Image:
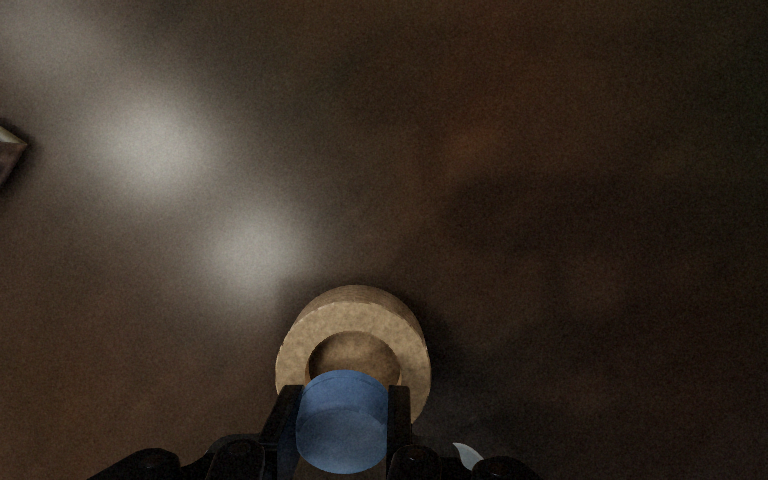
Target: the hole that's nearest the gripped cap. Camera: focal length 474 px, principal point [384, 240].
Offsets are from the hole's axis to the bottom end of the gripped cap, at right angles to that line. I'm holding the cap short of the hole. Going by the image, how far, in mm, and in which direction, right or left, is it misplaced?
1.0 mm, left

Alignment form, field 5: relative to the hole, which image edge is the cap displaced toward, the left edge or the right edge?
Left edge

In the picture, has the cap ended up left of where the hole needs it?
Yes

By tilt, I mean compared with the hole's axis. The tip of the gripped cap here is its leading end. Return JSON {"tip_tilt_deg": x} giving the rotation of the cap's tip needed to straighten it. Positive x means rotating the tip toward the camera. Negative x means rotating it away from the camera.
{"tip_tilt_deg": -17.1}

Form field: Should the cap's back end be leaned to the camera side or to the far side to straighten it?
The back end should be leaned 17.1° to the camera side.

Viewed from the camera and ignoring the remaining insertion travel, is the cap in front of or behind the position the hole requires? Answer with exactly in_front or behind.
behind
